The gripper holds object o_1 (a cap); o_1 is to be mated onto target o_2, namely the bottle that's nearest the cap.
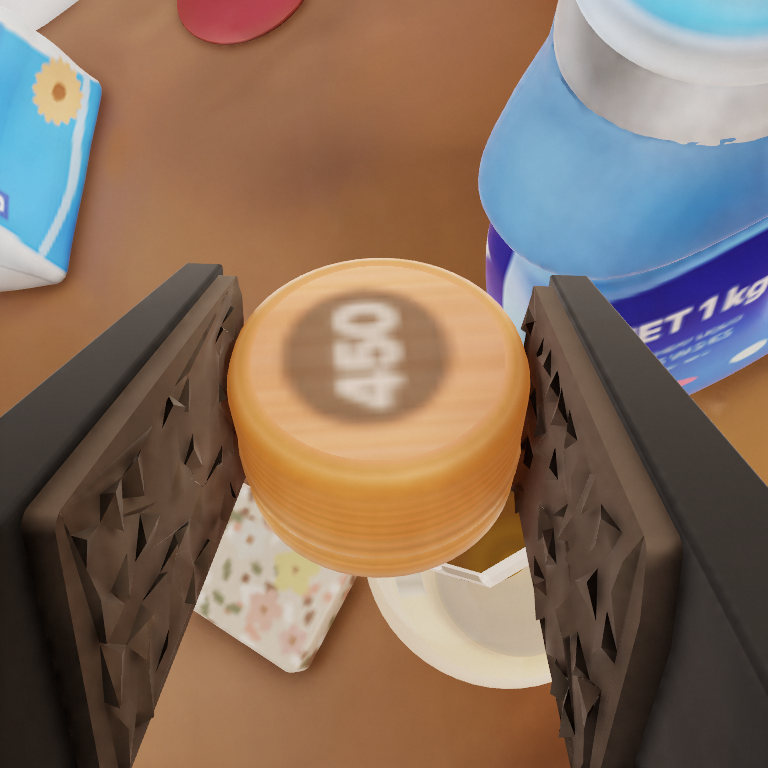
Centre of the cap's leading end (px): (381, 454)
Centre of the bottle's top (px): (470, 500)
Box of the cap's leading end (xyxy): [249, 354, 512, 579]
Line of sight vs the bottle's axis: 11.3°
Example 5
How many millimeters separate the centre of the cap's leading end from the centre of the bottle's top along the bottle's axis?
Unclear when looking along the axis: roughly 30 to 44 mm. A look from the side would settle it.
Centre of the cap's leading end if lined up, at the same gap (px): (435, 448)
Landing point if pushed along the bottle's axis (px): (431, 504)
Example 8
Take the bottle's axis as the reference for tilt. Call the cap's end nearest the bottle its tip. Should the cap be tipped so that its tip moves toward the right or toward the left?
Its tip should move toward the right.
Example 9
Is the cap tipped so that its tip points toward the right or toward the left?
Its tip points toward the left.
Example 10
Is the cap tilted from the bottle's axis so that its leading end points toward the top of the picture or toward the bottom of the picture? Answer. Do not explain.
Down
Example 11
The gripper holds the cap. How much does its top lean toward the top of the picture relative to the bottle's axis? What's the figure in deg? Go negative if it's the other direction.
19.4
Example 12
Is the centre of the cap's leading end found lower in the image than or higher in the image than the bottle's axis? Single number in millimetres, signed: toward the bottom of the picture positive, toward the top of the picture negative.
0.3
